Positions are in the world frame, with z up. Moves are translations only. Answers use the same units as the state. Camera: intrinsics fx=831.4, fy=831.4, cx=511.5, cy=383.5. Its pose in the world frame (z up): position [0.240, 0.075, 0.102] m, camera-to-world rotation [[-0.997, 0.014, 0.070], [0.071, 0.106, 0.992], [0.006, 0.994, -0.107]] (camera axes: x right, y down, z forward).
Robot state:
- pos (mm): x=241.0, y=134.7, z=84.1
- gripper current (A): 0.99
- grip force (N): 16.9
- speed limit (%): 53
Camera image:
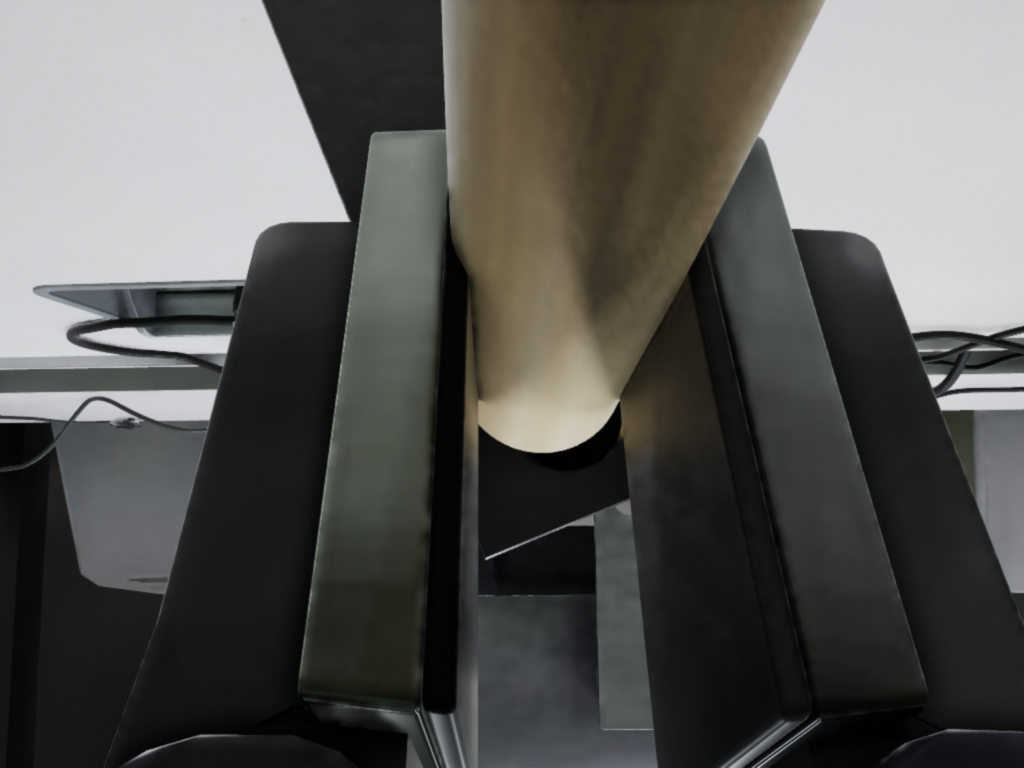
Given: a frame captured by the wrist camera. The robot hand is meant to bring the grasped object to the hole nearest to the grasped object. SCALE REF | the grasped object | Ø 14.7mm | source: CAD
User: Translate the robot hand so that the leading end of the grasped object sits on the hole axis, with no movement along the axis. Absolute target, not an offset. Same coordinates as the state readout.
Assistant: x=239.4, y=134.7, z=85.1
